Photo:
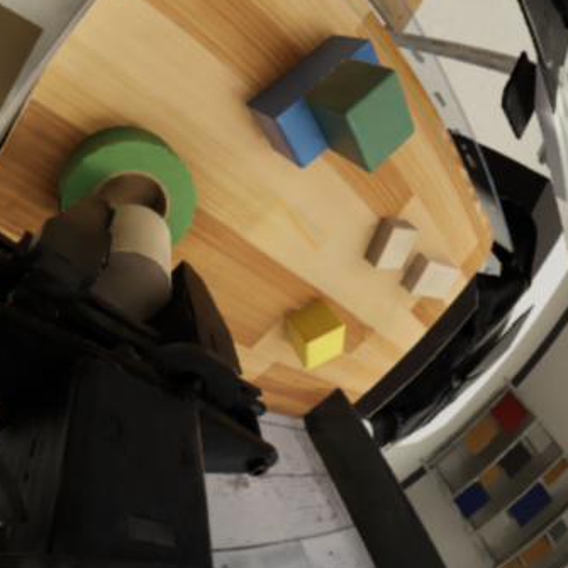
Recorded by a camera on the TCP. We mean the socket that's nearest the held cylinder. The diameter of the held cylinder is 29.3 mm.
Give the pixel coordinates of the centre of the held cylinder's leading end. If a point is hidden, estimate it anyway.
(131, 238)
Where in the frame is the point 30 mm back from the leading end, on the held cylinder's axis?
(124, 289)
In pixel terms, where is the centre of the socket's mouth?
(129, 208)
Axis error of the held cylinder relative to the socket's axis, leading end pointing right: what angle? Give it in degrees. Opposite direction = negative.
13
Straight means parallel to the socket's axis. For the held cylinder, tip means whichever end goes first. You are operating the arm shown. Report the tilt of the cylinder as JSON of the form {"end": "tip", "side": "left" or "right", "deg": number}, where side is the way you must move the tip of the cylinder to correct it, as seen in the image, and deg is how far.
{"end": "tip", "side": "left", "deg": 13}
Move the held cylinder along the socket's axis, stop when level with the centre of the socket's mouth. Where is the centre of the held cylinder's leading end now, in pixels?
(124, 216)
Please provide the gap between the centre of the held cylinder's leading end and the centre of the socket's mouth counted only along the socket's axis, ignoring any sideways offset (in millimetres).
18.0 mm
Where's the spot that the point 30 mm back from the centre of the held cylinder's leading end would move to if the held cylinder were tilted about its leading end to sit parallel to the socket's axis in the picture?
(146, 287)
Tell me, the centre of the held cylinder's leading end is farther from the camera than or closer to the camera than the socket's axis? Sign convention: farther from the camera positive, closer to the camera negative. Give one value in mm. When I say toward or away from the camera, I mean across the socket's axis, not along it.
2.7
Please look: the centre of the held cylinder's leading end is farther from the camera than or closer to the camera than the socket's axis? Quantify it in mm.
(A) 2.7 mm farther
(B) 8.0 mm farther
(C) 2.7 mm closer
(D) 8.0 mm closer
A
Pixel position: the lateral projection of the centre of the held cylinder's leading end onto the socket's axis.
(137, 230)
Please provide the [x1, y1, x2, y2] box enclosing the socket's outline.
[91, 173, 166, 241]
